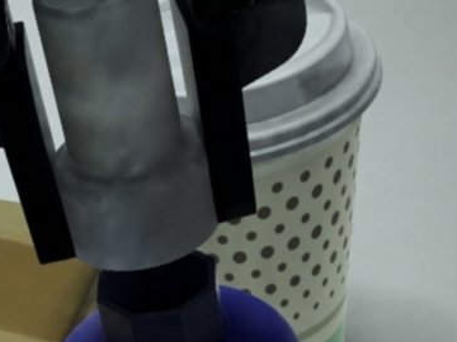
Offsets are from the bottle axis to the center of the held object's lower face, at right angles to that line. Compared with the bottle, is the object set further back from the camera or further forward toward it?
Further back

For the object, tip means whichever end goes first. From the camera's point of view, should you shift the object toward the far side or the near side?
The near side

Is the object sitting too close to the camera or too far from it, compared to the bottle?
Too far
